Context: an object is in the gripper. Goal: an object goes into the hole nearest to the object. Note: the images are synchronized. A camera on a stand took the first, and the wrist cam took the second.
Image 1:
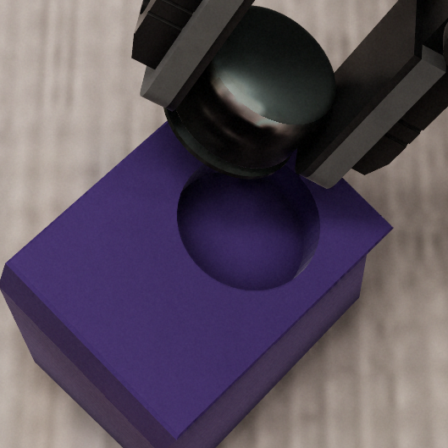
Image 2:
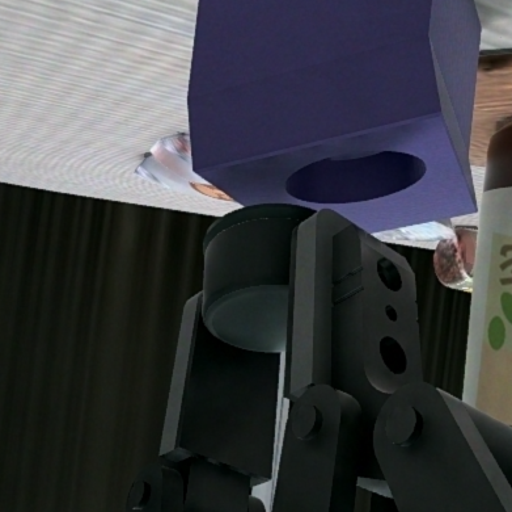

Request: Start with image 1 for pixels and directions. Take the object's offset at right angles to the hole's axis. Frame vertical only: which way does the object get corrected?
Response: Toward the bottom
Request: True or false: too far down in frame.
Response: False
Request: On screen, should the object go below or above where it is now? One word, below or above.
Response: below
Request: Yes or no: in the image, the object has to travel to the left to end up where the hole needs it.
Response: No
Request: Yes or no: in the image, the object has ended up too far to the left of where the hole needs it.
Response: Yes
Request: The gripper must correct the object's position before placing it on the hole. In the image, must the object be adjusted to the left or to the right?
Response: To the right
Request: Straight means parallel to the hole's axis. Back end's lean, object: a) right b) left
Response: a
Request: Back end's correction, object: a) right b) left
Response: b
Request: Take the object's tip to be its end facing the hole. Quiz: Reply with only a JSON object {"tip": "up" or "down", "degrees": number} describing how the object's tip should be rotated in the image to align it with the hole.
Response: {"tip": "up", "degrees": 12}
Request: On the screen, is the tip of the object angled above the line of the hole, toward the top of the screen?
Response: No
